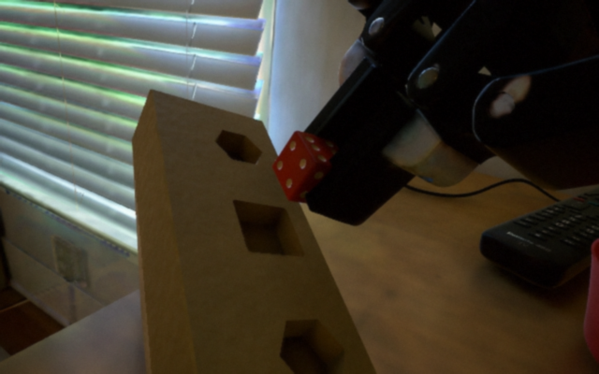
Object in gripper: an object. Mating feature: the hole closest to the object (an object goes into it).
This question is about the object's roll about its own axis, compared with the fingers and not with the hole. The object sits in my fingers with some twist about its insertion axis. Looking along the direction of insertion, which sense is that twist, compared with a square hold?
Counterclockwise
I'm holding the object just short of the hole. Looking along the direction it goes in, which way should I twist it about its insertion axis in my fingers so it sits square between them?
Clockwise
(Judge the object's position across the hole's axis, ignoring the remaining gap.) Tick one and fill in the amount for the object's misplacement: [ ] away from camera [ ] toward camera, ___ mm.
Away from camera, 3.1 mm
